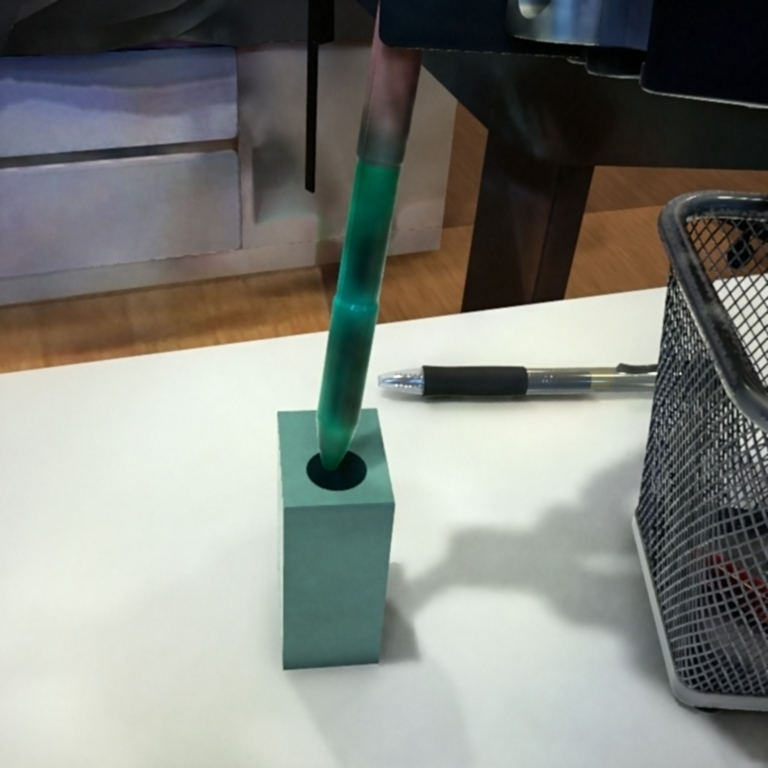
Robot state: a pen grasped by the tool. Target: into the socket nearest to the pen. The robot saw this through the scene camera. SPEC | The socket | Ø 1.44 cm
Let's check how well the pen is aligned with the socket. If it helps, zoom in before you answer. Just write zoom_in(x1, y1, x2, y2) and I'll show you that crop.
zoom_in(220, 380, 410, 570)
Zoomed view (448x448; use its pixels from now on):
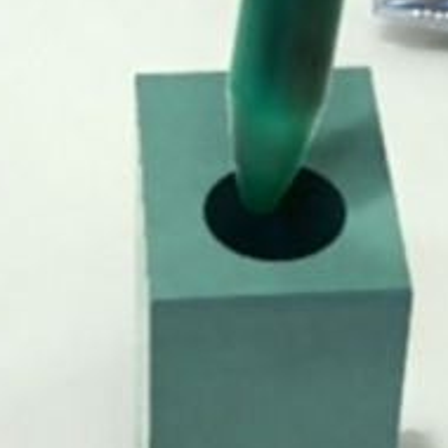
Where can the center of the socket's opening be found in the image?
[275, 211]
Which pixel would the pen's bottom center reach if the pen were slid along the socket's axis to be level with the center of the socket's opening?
[257, 215]
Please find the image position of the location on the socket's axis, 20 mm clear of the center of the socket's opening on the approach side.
[282, 57]
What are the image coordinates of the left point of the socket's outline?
[202, 207]
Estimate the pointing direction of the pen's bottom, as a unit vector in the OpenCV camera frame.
[-0.16, 0.89, 0.42]
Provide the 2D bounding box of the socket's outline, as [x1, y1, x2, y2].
[203, 162, 347, 261]
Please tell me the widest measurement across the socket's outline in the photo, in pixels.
144 px
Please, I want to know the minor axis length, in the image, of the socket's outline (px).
99 px
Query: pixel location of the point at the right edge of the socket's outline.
[347, 214]
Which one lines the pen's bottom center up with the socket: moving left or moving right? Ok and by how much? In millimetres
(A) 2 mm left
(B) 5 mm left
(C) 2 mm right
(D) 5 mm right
C
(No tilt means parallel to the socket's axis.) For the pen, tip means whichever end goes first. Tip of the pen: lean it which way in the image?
Right
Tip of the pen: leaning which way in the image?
Left
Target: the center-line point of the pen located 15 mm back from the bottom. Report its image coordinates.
[279, 74]
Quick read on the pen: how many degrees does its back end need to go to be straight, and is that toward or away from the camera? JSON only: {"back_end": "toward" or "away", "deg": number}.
{"back_end": "toward", "deg": 13}
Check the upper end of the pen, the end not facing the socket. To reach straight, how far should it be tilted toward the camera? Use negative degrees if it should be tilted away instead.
13°
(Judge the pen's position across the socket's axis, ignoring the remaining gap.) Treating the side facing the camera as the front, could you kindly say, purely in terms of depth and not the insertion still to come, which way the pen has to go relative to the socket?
Toward the back
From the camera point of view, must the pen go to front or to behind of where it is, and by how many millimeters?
To behind, 1 mm
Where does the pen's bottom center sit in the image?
[258, 207]
